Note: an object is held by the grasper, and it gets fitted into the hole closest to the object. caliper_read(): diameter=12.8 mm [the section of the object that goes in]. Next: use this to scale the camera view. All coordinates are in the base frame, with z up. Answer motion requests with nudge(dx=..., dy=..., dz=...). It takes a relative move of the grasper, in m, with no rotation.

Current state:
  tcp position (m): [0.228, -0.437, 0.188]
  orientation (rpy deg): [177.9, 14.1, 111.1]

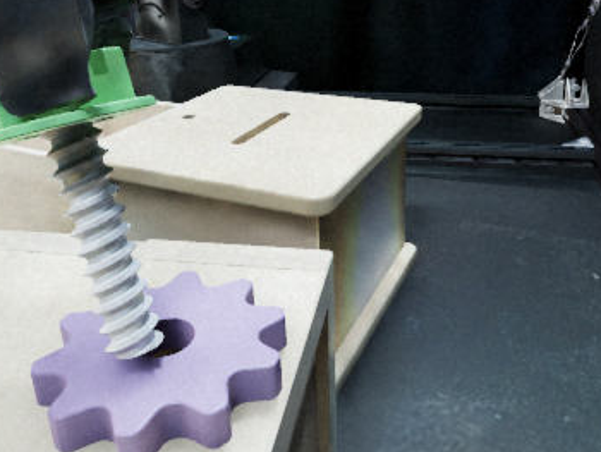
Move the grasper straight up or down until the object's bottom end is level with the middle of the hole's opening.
nudge(dx=0.000, dy=0.000, dz=-0.004)
